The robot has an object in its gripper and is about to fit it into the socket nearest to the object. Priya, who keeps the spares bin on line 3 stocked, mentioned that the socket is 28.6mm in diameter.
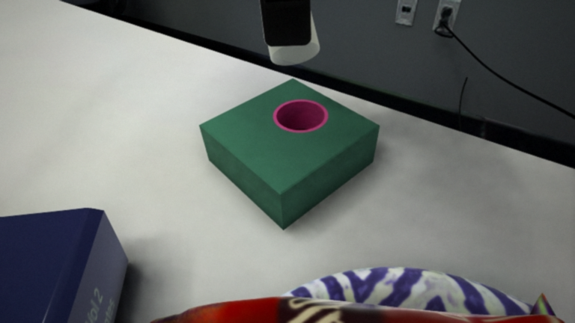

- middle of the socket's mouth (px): (300, 115)
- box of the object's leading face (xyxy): [270, 41, 320, 65]
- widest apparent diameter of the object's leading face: 50 px
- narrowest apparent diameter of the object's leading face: 21 px
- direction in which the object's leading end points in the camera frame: [0.22, 0.73, 0.65]
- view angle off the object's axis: 66 degrees
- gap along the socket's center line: 36 mm
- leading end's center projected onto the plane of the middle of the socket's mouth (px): (296, 108)
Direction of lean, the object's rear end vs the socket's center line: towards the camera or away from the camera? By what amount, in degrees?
away, 2 degrees
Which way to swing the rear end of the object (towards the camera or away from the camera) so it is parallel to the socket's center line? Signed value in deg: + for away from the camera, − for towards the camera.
-2
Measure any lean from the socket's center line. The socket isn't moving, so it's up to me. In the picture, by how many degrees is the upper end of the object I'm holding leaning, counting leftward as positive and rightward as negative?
11°
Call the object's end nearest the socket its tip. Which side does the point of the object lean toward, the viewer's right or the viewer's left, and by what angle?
The viewer's right, 11°
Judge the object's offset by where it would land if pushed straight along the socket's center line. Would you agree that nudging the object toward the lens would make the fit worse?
No
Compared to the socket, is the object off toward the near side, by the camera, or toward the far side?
Toward the far side, 6 mm.
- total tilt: 11 degrees
